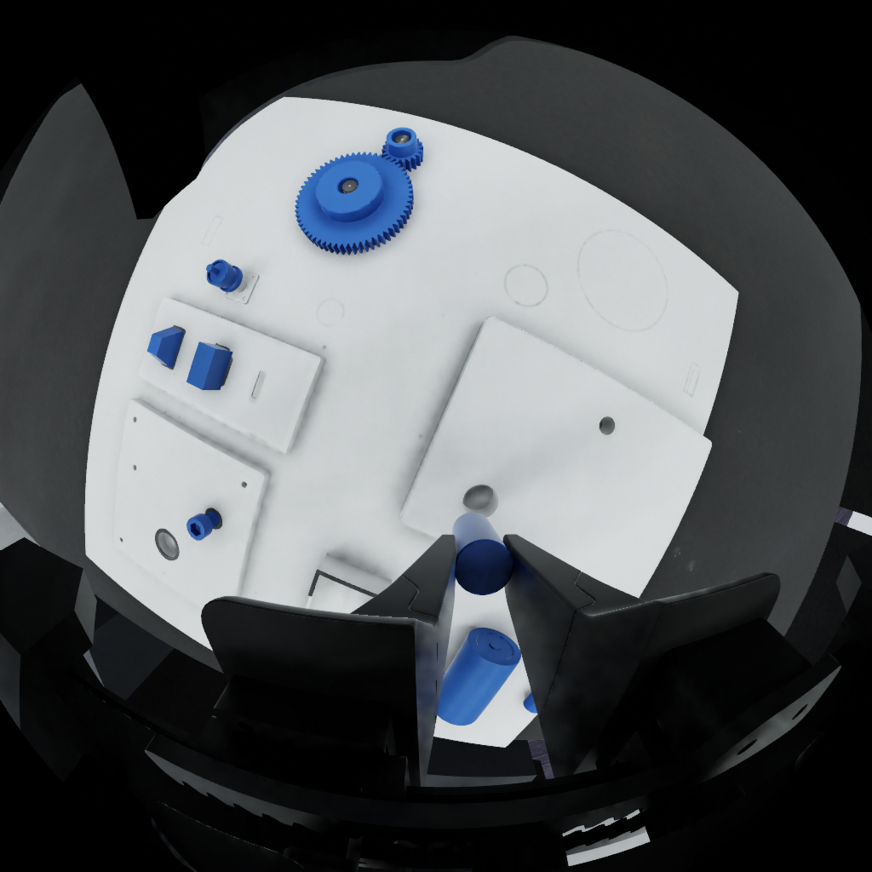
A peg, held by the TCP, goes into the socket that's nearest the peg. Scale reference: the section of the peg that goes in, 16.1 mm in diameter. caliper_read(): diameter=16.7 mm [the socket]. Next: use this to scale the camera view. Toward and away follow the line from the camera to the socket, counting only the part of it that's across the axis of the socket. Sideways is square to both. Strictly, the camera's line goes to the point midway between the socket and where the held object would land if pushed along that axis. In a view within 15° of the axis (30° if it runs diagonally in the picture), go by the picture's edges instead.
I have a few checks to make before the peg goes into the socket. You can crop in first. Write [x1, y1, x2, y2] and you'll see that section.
[320, 420, 560, 660]
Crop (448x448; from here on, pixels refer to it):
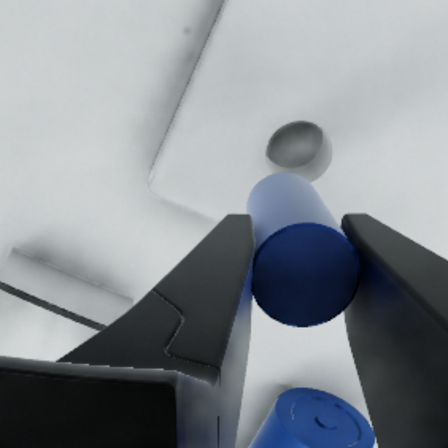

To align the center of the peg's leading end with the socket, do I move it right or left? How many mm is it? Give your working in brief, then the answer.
Leading end at [283, 208], socket at [299, 153]
Gap along the axis ≈ 24.9 mm
Pushed straight in, it lands at [272, 171]
Its miss has a component of 31.9 px left
Scale that way ≈ 3.98 px/mm
Offset = 31.9 / 3.98 = 8.0 mm
Answer: Right, 8.0 mm

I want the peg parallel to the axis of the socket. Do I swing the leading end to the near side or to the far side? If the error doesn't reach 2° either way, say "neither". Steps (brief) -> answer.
Leading end at [283, 208]
30 mm back along its center line: [296, 242]
If it were straight, that would be at [302, 271]
The difference has a component of 28.0 px to the near side
At about 5.05 px/mm, that's 28.0 / 5.05 = 5.5 mm
Its tail end leans asin(5.5 / 30) = 11° that way, so its leading end points to the far side
Answer: Near side

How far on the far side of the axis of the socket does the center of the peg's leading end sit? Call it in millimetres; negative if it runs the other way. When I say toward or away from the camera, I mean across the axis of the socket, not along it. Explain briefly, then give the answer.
Leading end at [283, 208], socket at [299, 153]
Gap along the axis ≈ 24.9 mm
Pushed straight in, it lands at [272, 171]
Its miss has a component of 6.8 px to the far side
Scale that way ≈ 3.72 px/mm
Offset = 6.8 / 3.72 = 1.8 mm
Answer: 1.8

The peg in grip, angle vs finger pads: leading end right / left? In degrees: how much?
Right, 1°
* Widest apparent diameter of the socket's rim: 67 px
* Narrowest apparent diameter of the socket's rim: 62 px
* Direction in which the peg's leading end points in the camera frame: [0.03, 0.07, 1.00]
